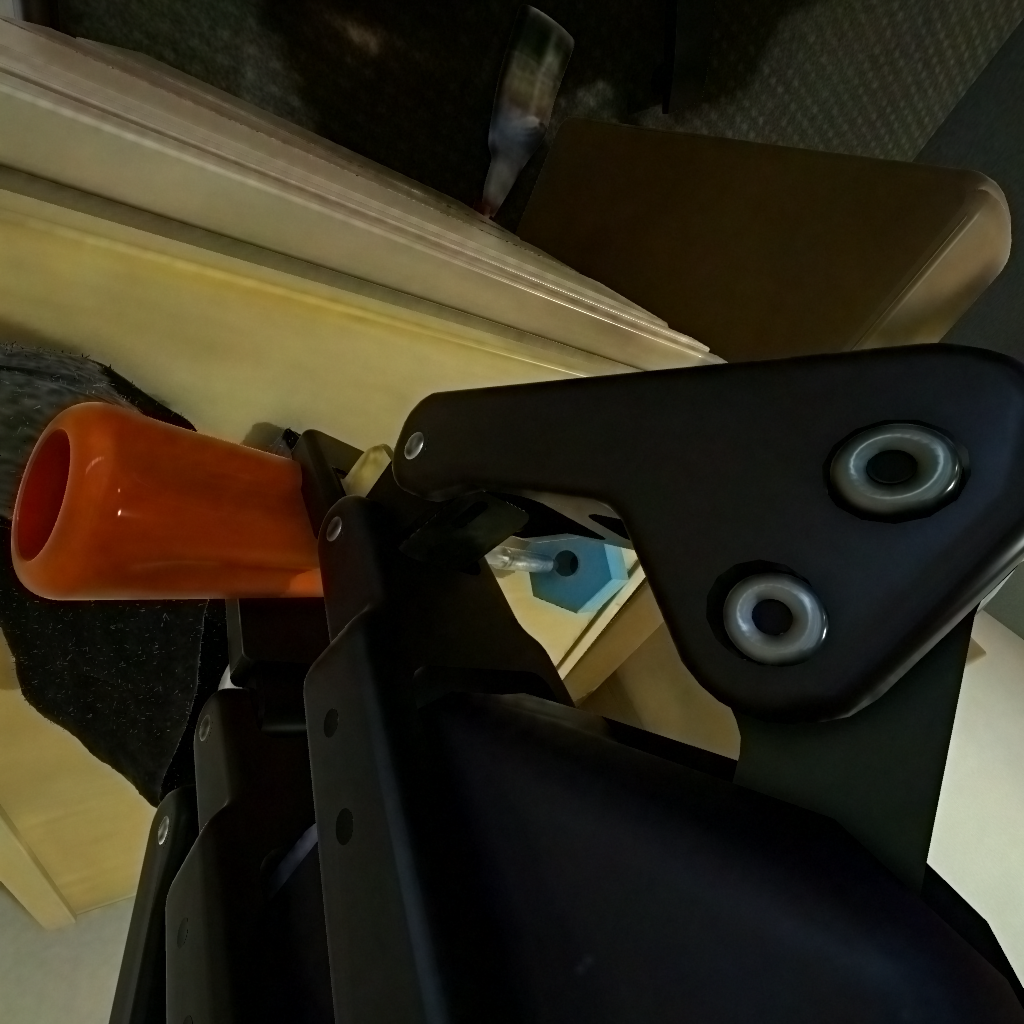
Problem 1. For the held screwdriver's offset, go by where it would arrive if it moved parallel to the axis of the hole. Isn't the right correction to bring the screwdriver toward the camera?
Yes
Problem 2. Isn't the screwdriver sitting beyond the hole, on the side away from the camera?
Yes
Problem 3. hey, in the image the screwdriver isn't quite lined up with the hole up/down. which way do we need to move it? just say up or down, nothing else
up
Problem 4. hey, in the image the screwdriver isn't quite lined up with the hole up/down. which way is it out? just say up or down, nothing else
down
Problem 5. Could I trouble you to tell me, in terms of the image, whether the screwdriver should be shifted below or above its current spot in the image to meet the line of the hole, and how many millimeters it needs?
Above, 2 mm
